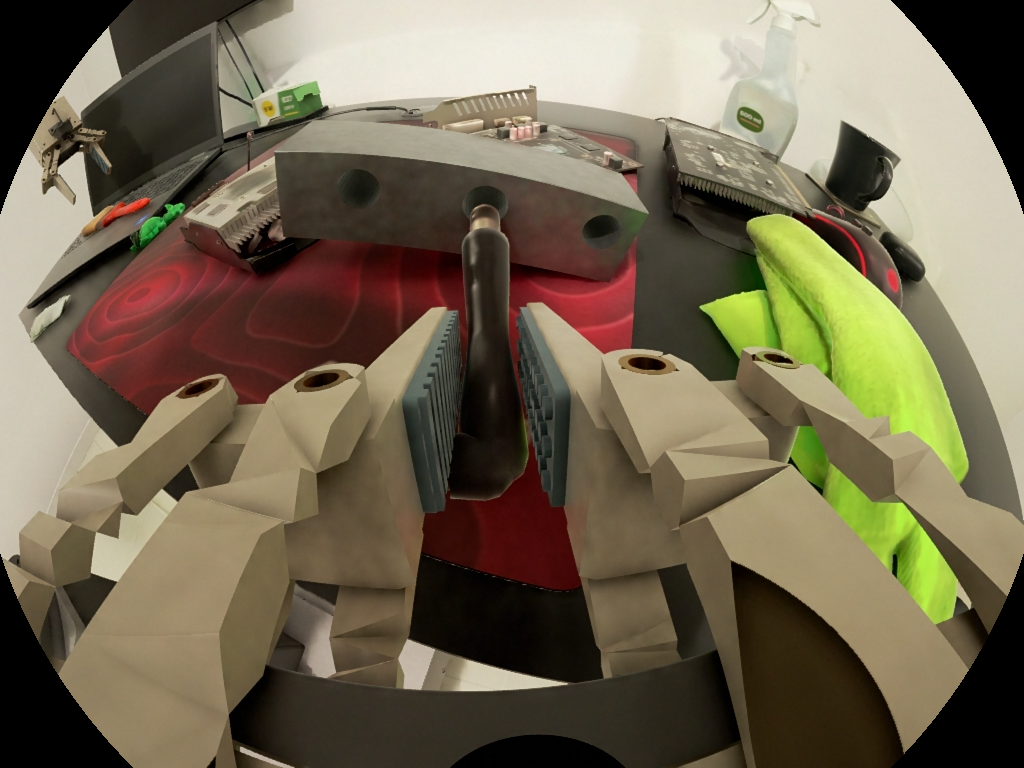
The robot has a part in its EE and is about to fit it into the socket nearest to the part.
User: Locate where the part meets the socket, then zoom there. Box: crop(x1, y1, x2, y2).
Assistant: crop(430, 150, 580, 300)
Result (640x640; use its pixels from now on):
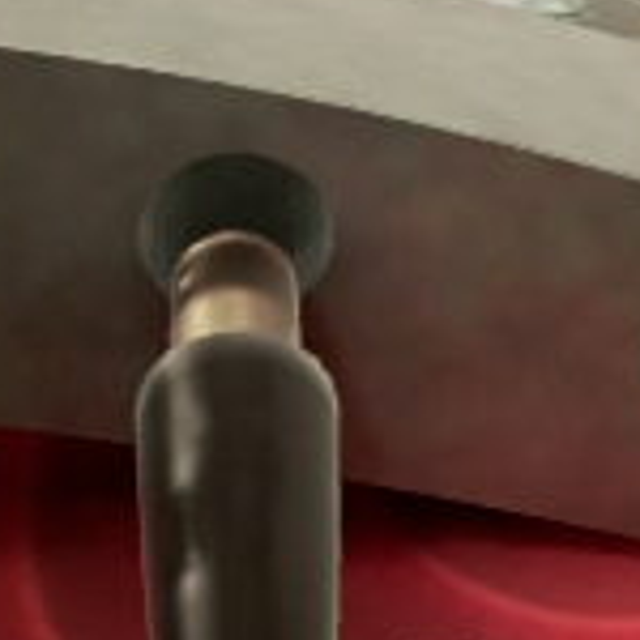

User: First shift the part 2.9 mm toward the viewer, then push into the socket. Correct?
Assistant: Yes. It's already straight, so go ahead.

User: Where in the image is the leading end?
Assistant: [234, 274]

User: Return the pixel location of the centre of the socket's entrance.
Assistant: [236, 237]

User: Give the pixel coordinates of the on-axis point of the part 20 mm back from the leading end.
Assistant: [234, 390]

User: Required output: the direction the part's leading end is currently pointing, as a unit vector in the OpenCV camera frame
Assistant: [-0.06, -0.82, 0.57]

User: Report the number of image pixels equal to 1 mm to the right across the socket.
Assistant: 11.0

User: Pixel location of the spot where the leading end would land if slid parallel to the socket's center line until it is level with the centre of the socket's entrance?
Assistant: [234, 264]

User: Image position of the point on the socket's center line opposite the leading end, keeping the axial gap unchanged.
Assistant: [236, 246]
